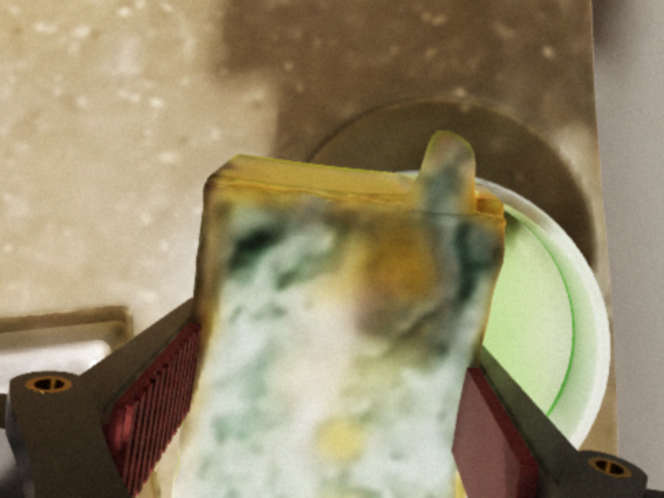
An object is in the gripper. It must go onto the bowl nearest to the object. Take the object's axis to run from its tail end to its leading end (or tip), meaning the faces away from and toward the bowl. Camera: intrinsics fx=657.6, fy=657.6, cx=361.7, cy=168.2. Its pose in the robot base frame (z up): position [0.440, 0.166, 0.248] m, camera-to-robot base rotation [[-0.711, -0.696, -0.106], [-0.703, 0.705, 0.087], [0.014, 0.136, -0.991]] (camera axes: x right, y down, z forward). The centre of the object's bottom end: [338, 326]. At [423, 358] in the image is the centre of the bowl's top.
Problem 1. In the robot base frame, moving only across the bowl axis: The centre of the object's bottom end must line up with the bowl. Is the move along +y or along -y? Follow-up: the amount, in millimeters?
9 mm -y
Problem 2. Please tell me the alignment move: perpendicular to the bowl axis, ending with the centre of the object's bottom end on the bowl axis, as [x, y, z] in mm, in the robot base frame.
[-28.0, -9.3, 0.0]
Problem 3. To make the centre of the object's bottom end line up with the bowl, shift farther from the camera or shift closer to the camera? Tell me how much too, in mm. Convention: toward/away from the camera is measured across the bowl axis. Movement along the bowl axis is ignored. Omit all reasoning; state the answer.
16 mm farther
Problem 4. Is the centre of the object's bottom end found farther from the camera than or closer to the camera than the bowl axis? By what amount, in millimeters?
16 mm closer
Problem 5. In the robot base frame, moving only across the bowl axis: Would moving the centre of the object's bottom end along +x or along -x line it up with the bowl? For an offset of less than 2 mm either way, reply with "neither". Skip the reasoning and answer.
-x
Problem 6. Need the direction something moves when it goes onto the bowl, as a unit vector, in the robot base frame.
[0.00, 0.00, -1.00]
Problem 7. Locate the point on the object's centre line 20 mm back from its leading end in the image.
[335, 354]
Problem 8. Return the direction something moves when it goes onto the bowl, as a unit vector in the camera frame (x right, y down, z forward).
[-0.01, -0.14, 0.99]
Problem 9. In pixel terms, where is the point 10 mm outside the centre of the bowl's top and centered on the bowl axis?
[426, 373]
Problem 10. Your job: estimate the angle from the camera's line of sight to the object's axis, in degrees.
21
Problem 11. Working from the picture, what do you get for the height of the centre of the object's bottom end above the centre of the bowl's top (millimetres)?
6
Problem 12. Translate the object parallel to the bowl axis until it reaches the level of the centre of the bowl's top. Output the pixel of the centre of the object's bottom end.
[338, 319]
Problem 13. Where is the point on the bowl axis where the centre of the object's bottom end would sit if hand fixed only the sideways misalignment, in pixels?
[425, 367]
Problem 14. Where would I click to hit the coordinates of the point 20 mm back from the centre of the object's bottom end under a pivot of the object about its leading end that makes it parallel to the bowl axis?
[336, 354]
